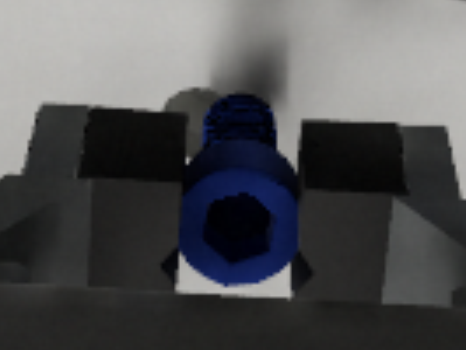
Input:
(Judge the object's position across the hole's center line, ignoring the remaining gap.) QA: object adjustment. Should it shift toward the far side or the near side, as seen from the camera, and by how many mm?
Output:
Far side, 2.8 mm
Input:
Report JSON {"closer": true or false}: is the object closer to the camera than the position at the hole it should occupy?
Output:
{"closer": true}
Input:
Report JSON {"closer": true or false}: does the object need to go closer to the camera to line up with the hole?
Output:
{"closer": false}
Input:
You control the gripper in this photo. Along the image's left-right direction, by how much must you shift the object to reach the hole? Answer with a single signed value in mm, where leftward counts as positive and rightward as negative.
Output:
+4.2 mm
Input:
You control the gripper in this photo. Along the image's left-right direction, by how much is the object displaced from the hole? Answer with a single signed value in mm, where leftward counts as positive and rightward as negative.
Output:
-4.2 mm
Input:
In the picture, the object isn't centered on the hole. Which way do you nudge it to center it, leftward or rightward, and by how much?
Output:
Leftward, 4.2 mm
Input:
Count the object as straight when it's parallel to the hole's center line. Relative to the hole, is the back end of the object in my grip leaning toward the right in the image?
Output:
Yes
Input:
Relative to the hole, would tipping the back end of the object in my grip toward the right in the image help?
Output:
No
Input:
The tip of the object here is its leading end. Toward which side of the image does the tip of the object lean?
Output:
Left
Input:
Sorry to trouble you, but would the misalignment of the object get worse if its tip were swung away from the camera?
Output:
Yes
